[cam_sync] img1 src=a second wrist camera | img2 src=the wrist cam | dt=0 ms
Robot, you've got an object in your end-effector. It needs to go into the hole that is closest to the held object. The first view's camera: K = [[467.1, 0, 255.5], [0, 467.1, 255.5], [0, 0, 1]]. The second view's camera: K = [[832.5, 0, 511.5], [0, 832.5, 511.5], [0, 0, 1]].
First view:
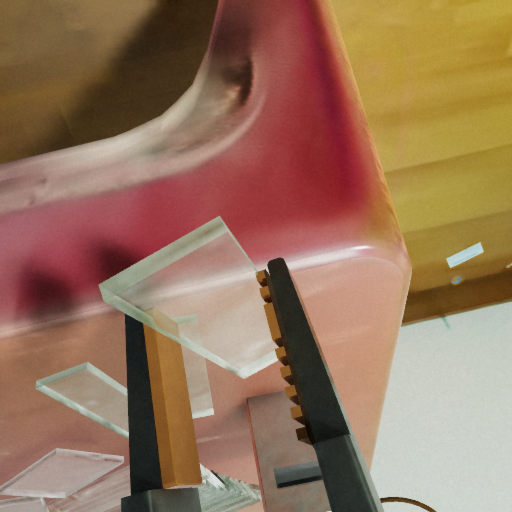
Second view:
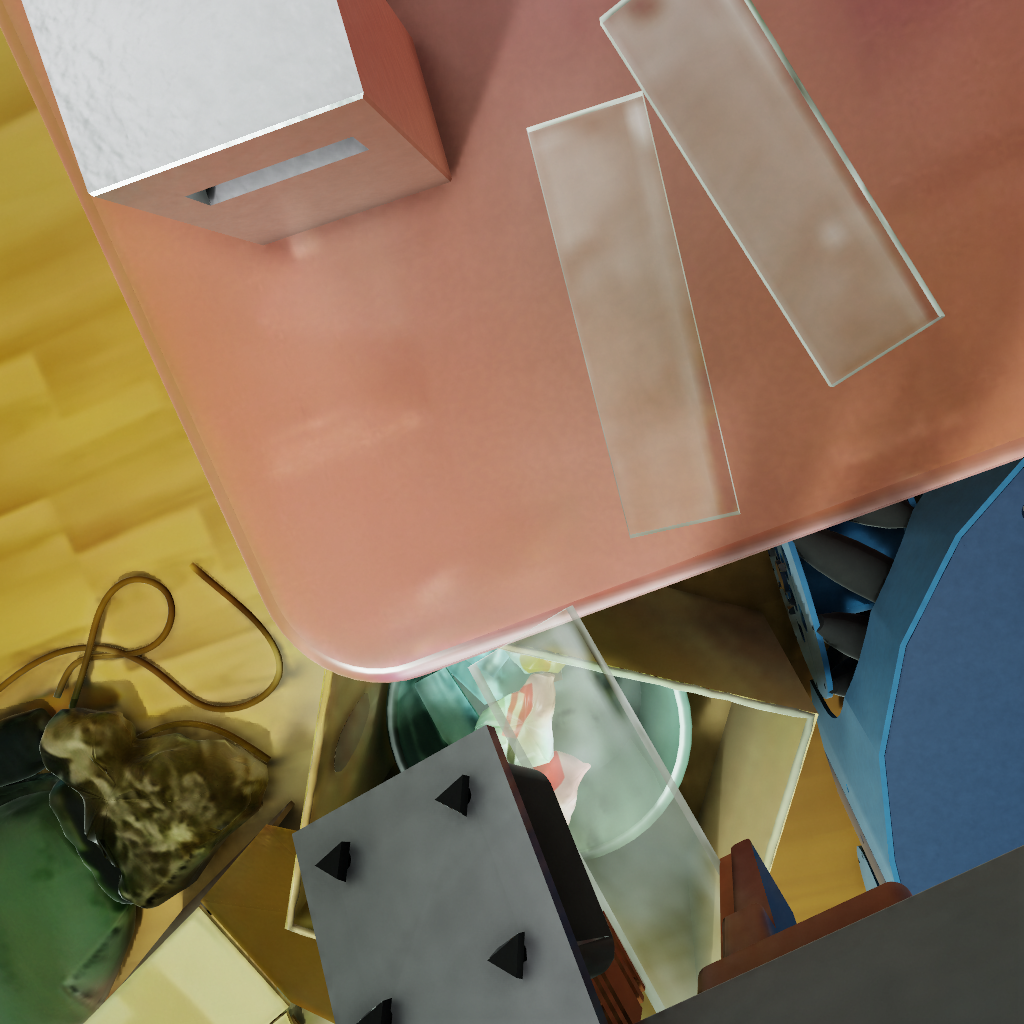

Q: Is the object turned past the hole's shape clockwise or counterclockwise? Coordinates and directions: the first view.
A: counterclockwise

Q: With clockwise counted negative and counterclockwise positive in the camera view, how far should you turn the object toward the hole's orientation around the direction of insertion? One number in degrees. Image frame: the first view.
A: -13°

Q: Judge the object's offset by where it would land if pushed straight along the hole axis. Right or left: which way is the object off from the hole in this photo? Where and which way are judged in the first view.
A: It's off to the left.

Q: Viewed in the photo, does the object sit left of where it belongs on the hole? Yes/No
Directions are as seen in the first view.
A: Yes

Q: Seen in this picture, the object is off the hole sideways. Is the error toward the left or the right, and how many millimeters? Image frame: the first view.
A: Toward the left, 19 mm

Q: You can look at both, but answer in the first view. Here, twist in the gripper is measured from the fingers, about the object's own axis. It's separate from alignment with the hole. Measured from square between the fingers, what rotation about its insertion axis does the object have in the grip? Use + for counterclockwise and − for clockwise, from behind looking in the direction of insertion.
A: 12°

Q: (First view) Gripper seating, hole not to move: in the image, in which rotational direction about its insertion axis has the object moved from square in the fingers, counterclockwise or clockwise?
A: Counterclockwise

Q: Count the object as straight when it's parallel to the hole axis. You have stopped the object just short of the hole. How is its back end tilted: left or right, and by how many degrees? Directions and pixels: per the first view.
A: Left, 11°

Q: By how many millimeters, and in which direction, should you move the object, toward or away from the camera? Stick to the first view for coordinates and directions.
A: 8 mm toward the camera

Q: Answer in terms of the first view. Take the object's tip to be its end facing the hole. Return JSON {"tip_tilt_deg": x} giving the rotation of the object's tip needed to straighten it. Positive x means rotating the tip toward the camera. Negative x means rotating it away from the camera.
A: {"tip_tilt_deg": 20}
